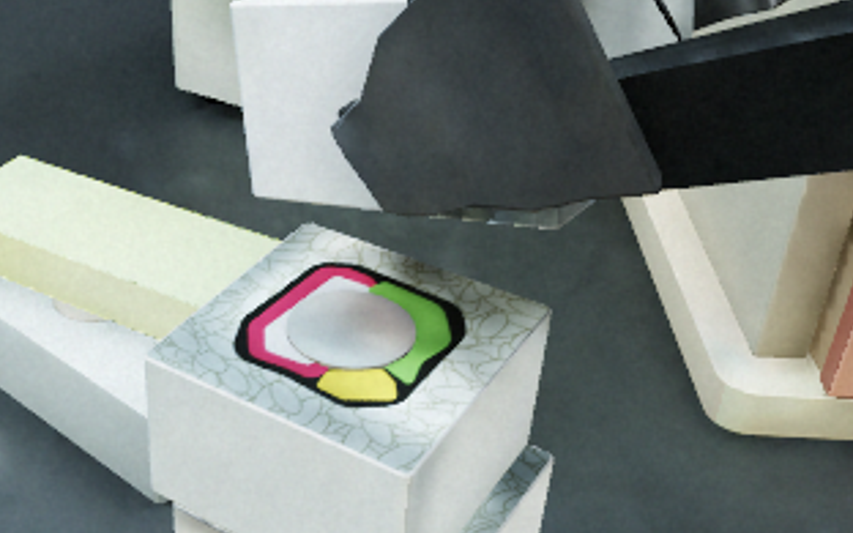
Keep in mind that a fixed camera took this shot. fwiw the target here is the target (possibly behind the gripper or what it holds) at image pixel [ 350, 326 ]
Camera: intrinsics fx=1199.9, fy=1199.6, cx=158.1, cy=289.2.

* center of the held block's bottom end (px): (471, 169)
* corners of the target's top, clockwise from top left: (137, 351), (306, 216), (557, 302), (410, 475)
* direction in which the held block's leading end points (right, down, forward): [0.15, 0.92, 0.35]
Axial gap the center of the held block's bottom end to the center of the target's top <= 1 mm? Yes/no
no
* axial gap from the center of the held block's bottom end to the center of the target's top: 19.0 mm
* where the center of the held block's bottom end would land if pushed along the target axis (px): (455, 300)
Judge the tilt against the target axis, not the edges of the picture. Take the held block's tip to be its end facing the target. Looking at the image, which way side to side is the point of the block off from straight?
Right
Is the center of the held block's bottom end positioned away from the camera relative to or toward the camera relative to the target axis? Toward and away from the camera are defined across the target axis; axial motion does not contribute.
away
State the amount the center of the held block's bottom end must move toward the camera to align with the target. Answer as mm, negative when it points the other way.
7.8
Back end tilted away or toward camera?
away
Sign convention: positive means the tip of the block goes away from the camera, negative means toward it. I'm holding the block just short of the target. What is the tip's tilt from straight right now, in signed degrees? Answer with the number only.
-12
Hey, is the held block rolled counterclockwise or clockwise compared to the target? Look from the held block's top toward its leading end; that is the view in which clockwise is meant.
clockwise
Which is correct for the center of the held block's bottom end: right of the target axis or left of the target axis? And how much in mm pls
right, 12.5 mm
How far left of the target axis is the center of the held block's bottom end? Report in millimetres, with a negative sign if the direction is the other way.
-12.5
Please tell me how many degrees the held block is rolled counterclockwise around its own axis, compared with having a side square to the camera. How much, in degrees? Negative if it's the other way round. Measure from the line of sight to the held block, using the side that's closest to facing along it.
-29
